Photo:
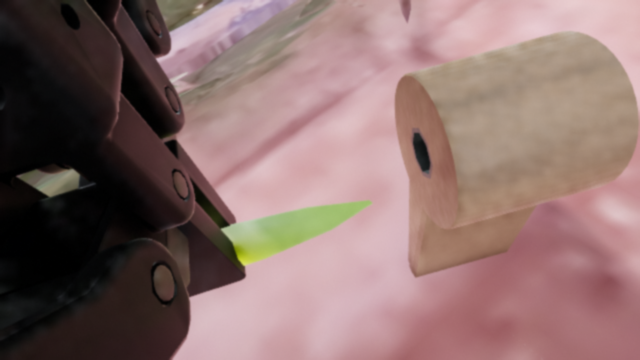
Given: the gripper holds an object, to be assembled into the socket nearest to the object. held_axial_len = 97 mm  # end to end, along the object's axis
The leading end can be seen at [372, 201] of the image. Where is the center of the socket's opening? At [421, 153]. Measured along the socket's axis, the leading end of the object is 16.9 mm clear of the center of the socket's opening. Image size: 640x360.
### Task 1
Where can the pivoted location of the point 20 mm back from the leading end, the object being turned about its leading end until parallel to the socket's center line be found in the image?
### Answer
[299, 222]
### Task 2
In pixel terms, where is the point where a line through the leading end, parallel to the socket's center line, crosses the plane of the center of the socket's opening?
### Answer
[432, 184]
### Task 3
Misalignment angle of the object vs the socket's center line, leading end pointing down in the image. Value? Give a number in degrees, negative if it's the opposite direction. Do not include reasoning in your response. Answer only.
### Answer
-2
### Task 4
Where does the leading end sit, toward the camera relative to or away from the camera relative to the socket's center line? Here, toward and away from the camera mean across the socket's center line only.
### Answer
Toward
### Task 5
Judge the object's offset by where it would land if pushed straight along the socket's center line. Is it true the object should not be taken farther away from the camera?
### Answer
No
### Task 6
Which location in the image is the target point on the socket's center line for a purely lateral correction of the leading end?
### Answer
[362, 169]
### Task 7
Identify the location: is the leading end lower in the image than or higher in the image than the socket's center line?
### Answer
Lower
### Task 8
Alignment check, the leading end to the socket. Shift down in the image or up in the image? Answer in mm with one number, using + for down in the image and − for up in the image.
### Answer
-9.1
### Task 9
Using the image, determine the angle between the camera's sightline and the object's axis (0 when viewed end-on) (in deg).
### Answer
83
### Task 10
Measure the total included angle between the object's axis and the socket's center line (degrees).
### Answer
2
